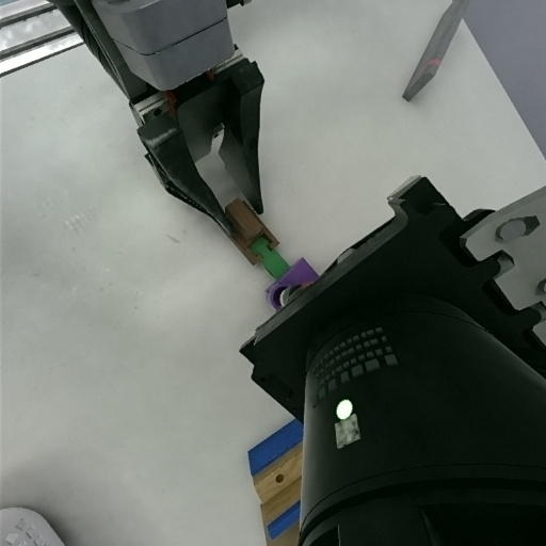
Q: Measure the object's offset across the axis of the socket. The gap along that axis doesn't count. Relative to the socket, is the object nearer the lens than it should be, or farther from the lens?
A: Nearer
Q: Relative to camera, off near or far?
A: Near
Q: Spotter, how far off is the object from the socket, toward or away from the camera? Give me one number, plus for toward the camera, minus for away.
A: +2 mm
